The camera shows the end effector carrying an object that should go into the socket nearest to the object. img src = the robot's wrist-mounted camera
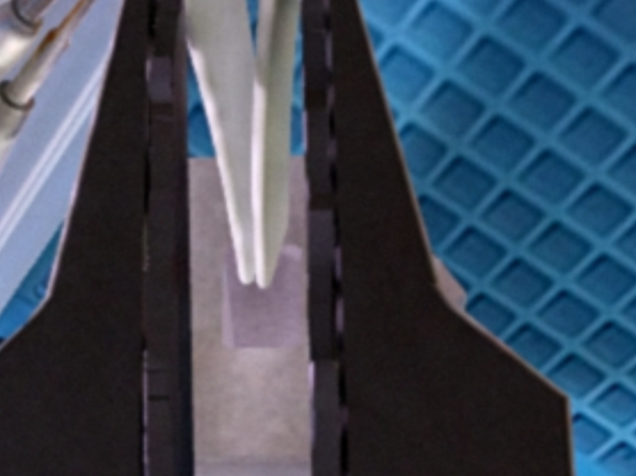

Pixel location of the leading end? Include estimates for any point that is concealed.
(264, 250)
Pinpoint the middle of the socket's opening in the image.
(262, 295)
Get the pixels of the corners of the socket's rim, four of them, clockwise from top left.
(223, 246), (301, 244), (303, 347), (222, 348)
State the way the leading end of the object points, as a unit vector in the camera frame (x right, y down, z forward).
[0.06, 0.47, 0.88]
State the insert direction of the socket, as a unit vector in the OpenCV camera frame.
[0.06, 0.54, 0.84]
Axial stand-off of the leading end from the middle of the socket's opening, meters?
0.0027 m
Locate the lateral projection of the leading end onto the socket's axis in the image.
(261, 280)
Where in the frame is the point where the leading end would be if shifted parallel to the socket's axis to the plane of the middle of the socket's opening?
(265, 266)
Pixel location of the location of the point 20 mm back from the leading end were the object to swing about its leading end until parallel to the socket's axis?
(255, 117)
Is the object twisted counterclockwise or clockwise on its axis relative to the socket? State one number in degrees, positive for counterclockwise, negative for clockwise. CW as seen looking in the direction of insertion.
-15.3
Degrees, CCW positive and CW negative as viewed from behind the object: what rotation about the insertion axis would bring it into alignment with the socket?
15.3°
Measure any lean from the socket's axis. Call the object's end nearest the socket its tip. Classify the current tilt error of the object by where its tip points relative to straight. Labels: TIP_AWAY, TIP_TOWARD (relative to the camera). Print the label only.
TIP_AWAY
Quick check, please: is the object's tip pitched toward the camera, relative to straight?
No
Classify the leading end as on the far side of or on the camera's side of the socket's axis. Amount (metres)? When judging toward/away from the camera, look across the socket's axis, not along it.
0.0032 m to the far side
